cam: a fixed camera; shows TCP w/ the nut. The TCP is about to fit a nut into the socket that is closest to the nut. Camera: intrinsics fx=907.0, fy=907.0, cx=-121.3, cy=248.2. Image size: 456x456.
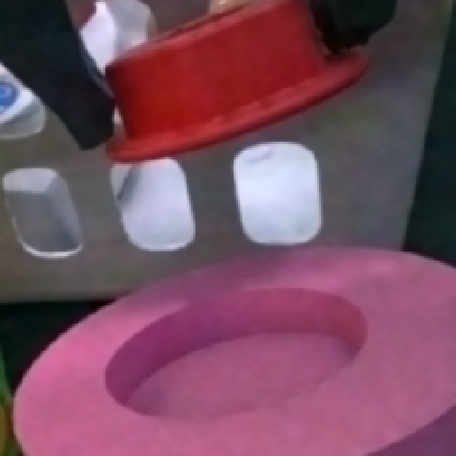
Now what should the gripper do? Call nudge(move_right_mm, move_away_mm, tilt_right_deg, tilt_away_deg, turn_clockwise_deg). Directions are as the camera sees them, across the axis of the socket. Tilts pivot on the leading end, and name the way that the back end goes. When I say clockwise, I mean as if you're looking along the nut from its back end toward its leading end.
nudge(-9.5, -6.0, 2, -4, 0)

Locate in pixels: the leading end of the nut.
(231, 115)

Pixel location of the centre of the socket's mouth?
(228, 348)

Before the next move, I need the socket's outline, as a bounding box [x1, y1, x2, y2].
[104, 288, 367, 418]

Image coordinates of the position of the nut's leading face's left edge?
(107, 160)

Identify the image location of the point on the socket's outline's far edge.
(216, 297)

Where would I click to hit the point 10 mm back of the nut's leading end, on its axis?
(206, 45)

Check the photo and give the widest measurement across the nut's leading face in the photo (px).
279

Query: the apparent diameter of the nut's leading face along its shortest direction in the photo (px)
44

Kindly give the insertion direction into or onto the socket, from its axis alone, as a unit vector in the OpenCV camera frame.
[0.38, 0.89, 0.24]

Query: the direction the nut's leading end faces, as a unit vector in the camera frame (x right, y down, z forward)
[0.39, 0.91, 0.16]

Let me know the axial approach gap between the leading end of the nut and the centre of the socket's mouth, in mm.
30.5

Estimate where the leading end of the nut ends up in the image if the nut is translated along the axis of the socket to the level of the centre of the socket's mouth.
(292, 312)

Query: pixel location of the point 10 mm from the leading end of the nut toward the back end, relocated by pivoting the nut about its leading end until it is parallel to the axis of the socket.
(209, 44)

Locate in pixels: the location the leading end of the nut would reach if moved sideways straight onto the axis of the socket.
(162, 149)

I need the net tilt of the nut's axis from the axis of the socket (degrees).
4.9
